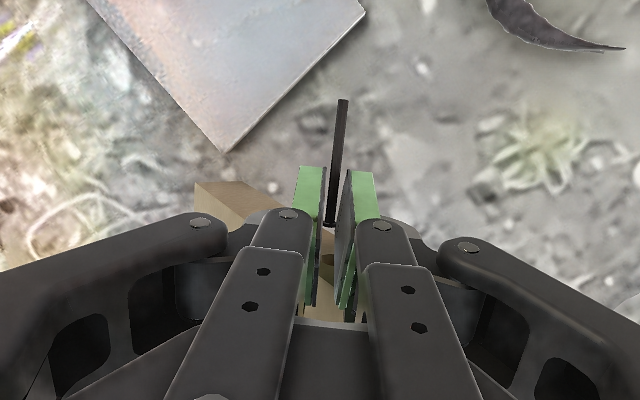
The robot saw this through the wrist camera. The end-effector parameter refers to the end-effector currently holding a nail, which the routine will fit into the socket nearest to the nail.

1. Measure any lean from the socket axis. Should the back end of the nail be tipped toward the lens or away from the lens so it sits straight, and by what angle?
Toward the lens, 2.3°

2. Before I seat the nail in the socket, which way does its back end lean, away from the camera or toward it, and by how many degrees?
Away from the camera, by 2.3 degrees.

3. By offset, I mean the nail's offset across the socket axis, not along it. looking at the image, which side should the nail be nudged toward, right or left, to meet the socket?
right

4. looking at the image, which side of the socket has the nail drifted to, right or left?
left
